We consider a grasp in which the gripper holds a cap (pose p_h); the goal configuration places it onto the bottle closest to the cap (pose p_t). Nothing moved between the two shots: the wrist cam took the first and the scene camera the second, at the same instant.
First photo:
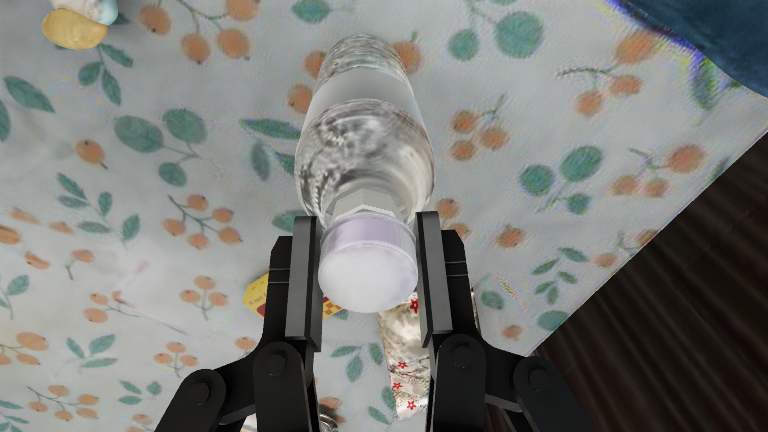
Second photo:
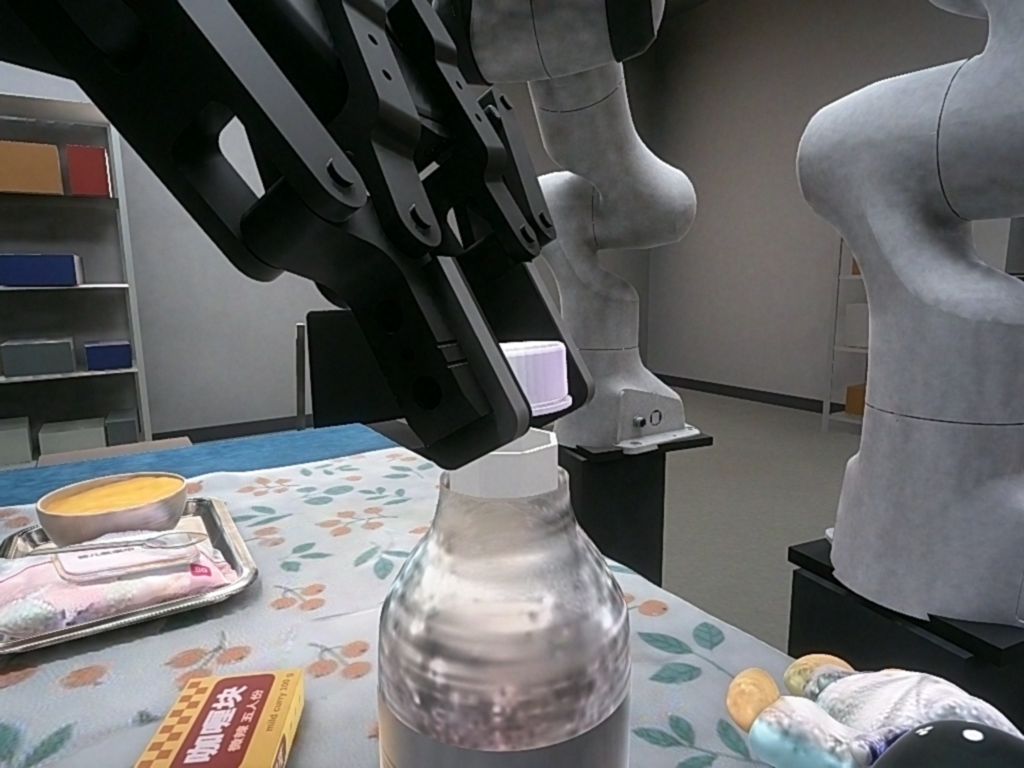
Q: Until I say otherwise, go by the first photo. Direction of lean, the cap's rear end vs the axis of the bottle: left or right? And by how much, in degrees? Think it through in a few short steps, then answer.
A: Leading end at (368,250)
10 mm back along its center line: (368,272)
If it were straight, that would be at (369,270)
The difference has a component of 0.6 px left
At about 3.31 px/mm, that's 0.6 / 3.31 = 0.2 mm
Its rear end leans asin(0.2 / 10) = 1° that way, so its leading end points right
Answer: 1° left
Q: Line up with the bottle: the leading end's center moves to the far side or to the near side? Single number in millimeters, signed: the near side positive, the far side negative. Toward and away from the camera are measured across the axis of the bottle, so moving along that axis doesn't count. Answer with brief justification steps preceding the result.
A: The first photo: leading end at (368,250), bottle at (367,237)
The second photo: leading end at (502,408), bottle at (503,438)
Let g be the gap along the axis, d the offset away from the first photo's camera, and s the offset to the right in the first photo
s ≈ 0.4 mm
In the first photo it looks 4.1 mm out along the axis: 0.57 g + 0.82 d = 4.1
In the second photo it looks 6.8 mm out along the axis: 0.97 g + 0.12 d - 0.22 s = 6.8
Solving: g = 7.1 mm, d = 0.1 mm
Answer: 0.1
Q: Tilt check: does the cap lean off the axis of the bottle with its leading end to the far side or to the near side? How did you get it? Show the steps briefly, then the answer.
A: If it were straight, the cap would be seen about 37° from end-on
It's seen about 42° from end-on
Its rear end leans 42 - 37 = 5° to the far side, so its leading end points to the near side
Answer: Near side
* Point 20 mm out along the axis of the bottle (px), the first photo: (368,276)
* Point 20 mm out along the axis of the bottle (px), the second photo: (502,351)
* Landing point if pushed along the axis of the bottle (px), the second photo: (502,438)
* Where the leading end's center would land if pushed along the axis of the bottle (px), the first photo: (368,237)
